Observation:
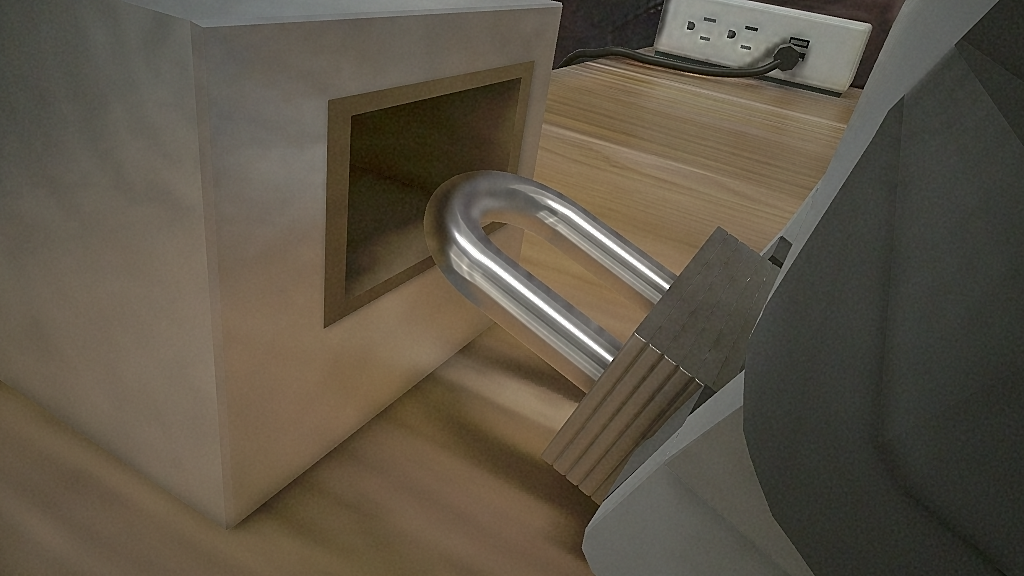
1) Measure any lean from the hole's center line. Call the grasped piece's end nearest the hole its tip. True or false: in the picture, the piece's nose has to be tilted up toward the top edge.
False
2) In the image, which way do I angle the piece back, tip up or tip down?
Tip down
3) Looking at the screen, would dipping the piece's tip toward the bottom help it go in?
Yes
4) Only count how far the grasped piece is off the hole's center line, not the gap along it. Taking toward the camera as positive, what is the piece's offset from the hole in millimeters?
1.3 mm
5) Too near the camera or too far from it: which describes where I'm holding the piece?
Too near the camera.
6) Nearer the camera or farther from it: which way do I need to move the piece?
Farther from it.
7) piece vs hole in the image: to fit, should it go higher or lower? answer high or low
high
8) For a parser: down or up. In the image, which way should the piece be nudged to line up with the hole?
up
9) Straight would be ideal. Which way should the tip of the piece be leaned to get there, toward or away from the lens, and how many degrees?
Away from the lens, 8°
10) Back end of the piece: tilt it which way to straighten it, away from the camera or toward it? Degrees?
Toward the camera, 8°
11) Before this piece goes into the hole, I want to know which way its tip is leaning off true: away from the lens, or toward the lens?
Toward the lens
